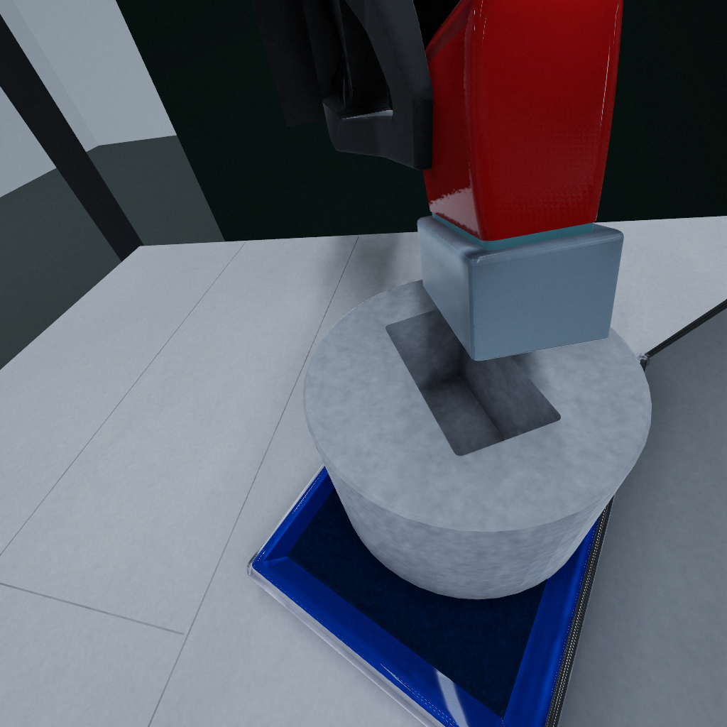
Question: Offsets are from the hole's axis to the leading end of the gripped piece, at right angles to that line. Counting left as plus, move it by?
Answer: 6.9 mm

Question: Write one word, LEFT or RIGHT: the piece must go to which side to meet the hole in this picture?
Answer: LEFT

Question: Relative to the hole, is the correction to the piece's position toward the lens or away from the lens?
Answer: Toward the lens

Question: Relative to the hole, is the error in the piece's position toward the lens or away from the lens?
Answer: Away from the lens

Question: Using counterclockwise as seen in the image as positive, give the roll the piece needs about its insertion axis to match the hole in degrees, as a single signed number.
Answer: 10.8

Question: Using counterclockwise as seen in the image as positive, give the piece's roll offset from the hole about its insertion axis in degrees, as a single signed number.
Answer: -10.8

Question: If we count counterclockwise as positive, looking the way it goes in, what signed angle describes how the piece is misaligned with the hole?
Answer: -10.8°

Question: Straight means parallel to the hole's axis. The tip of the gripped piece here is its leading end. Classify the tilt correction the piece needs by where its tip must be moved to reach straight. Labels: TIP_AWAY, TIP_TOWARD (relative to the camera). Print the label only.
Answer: TIP_AWAY

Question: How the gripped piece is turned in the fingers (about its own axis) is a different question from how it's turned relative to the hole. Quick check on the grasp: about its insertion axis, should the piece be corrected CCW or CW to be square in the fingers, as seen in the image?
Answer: CW

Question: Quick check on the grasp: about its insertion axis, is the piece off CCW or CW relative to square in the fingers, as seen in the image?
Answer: CCW

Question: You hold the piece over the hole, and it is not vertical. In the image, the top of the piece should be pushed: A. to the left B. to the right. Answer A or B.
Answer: B
